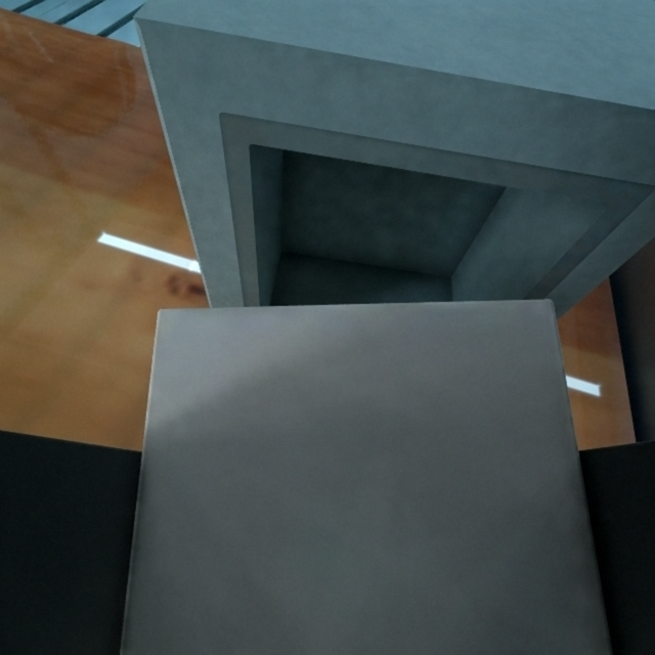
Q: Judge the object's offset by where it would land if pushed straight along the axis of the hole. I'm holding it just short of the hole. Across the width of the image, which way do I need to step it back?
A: To the right.

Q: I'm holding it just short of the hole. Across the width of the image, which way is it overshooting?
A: To the left.

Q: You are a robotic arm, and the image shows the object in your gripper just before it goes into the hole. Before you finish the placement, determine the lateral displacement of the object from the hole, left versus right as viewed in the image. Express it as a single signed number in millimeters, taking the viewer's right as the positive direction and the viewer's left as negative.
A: -7.7 mm

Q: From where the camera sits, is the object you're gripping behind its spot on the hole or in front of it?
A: Behind

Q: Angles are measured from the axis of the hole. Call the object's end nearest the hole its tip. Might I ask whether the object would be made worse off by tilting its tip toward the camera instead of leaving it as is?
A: Yes

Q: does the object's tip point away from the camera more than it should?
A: no

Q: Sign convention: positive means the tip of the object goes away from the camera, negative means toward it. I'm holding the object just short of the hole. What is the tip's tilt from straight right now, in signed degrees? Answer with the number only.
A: -18

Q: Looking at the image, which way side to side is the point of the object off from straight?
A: Left

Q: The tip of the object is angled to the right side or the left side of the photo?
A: It is angled to the left side.
